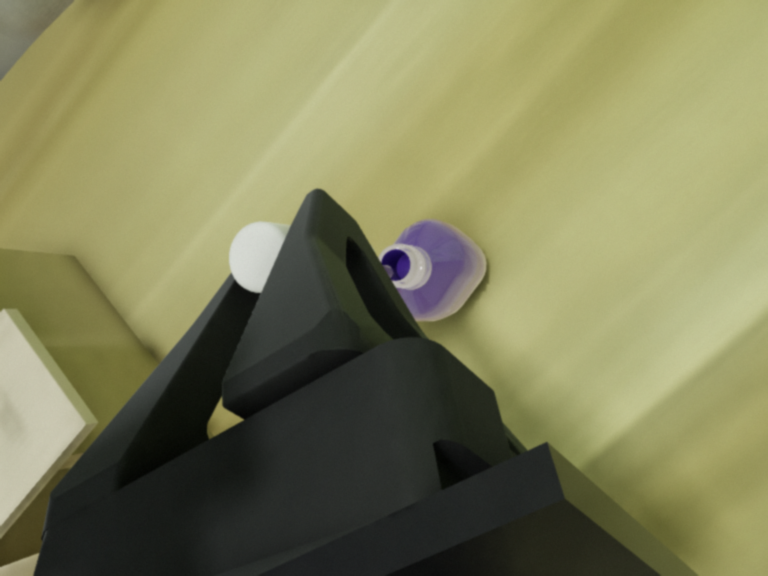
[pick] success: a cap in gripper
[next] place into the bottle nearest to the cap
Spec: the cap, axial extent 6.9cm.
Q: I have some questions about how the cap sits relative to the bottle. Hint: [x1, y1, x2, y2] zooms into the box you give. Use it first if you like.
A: [350, 210, 450, 310]
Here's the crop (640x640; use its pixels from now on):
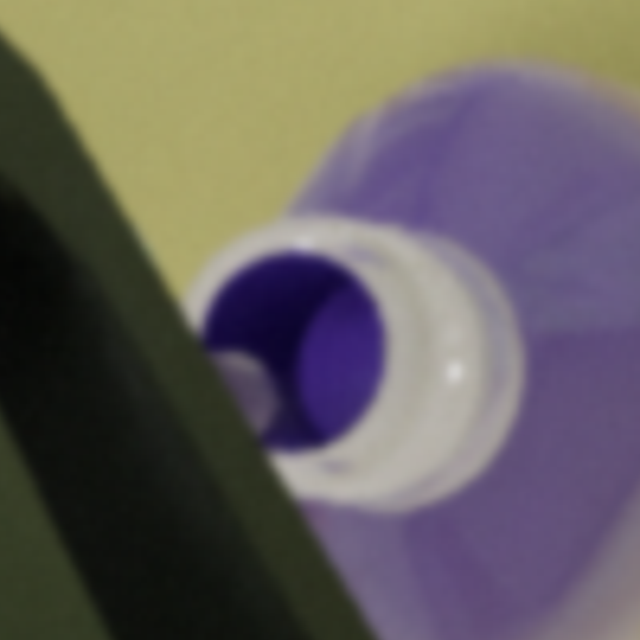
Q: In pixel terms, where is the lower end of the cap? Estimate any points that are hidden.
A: (246, 401)
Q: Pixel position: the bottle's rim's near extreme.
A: (382, 366)
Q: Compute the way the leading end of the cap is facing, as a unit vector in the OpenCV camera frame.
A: [0.38, 0.03, 0.92]
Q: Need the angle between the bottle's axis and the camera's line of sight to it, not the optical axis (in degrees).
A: 22°
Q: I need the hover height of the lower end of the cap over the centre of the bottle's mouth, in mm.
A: 8 mm
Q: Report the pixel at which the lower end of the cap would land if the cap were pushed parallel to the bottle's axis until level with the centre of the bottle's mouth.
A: (313, 411)
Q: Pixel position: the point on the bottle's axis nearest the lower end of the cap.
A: (222, 339)
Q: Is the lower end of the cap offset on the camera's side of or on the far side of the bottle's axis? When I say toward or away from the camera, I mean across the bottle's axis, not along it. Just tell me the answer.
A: camera's side
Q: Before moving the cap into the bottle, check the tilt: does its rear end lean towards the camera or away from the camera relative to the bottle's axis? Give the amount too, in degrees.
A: Unclear from this view: somewhere between 30° towards and 17° away. I'd look again from closer, or from another side.
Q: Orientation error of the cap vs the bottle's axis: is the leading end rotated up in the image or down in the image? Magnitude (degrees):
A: Hard to tell from this view: probably between 31° up and 16° down. I'd look again from closer, or from another side.
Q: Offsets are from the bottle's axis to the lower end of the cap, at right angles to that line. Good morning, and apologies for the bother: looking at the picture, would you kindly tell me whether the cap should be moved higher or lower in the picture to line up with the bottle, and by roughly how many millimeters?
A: Higher, by 3 mm
